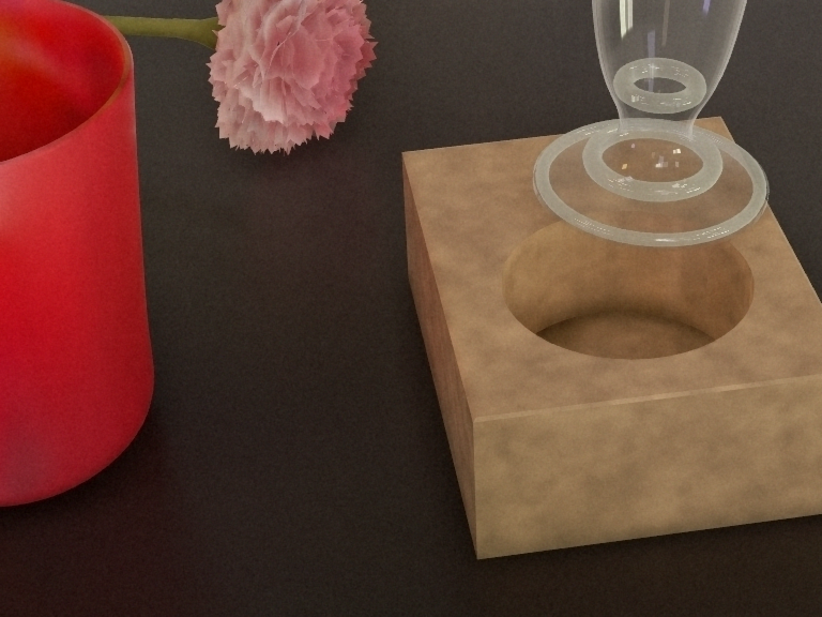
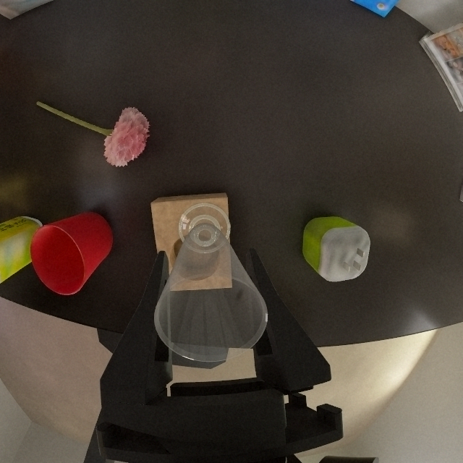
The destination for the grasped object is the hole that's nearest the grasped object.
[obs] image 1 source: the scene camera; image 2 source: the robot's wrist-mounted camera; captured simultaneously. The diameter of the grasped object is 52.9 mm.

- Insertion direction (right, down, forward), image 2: [-0.07, -0.28, 0.96]
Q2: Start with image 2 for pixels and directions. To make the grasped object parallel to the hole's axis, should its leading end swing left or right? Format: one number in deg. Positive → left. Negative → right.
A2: -3.2
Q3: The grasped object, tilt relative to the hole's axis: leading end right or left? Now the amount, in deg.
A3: 3.2 degrees left
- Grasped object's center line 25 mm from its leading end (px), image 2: (205, 235)
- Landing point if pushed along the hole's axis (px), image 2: (204, 228)
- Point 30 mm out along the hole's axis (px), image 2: (192, 270)
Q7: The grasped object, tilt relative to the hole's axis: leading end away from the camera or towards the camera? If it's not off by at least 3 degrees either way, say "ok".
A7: ok
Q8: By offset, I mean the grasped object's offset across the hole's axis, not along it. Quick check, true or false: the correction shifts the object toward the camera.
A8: False
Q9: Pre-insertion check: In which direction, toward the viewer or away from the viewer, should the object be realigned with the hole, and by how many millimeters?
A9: Away from the viewer, 34.6 mm
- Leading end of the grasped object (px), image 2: (204, 228)
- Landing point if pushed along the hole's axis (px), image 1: (649, 192)
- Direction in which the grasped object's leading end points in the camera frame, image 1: [-0.01, 0.81, 0.59]
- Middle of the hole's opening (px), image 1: (626, 281)
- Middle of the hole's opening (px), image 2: (194, 258)
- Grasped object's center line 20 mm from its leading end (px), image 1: (657, 108)
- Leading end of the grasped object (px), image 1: (649, 185)
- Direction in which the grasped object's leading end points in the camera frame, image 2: [-0.13, -0.28, 0.95]
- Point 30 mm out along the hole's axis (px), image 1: (630, 161)
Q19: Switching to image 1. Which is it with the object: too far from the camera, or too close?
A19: Too far from the camera, 34.6 mm.
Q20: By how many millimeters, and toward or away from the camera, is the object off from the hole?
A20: 34.6 mm away from the camera.
